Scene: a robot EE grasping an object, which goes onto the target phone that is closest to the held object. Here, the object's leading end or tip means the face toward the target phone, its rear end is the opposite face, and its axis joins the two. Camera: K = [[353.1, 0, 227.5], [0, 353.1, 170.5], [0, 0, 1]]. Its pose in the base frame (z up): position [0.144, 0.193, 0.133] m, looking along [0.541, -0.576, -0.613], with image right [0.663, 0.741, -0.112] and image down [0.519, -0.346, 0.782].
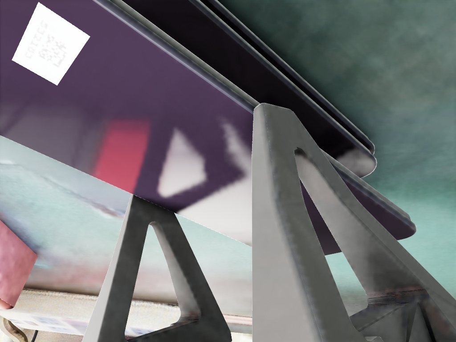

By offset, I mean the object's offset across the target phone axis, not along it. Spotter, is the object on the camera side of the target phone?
Yes
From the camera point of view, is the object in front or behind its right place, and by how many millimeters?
In front, 4 mm
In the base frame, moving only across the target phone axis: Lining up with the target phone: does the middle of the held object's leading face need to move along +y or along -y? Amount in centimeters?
-y, 1.0 cm
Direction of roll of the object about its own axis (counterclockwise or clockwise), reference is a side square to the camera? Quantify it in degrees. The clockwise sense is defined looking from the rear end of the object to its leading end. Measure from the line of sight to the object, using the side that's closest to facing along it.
Clockwise, 35°
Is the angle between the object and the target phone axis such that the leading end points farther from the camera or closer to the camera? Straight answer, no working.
Closer
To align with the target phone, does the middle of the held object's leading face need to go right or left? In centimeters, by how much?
Left, 1.1 cm
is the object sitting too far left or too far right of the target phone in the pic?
too far right
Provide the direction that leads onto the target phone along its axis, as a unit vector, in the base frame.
[0.00, 0.00, -1.00]
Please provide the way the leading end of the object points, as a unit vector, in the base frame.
[-0.07, 0.07, -1.00]
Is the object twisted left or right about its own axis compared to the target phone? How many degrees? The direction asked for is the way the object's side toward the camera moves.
Right, 1°
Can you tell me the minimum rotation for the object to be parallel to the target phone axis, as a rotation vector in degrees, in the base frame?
[-4, -4, 0]
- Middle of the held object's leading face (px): [221, 164]
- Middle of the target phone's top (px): [203, 114]
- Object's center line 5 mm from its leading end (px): [219, 174]
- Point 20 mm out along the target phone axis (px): [196, 148]
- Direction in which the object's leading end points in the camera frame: [0.12, -0.84, 0.53]
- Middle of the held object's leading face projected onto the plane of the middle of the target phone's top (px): [229, 113]
